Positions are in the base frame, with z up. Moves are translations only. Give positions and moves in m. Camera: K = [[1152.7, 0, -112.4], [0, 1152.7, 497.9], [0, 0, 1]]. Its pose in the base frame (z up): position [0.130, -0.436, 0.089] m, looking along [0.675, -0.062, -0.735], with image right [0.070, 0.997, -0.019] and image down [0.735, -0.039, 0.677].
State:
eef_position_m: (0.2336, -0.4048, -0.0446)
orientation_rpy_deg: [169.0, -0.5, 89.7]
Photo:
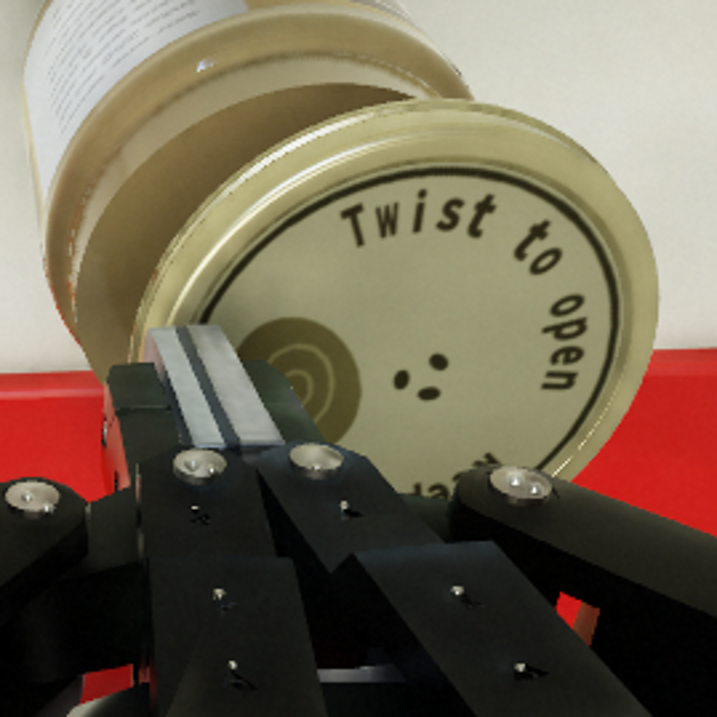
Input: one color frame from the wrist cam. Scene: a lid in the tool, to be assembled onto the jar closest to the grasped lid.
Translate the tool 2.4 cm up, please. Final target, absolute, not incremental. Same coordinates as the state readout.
(0.2336, -0.4048, -0.0206)

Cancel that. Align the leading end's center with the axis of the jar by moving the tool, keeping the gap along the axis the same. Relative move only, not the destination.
(-0.0016, -0.0098, 0.0000)
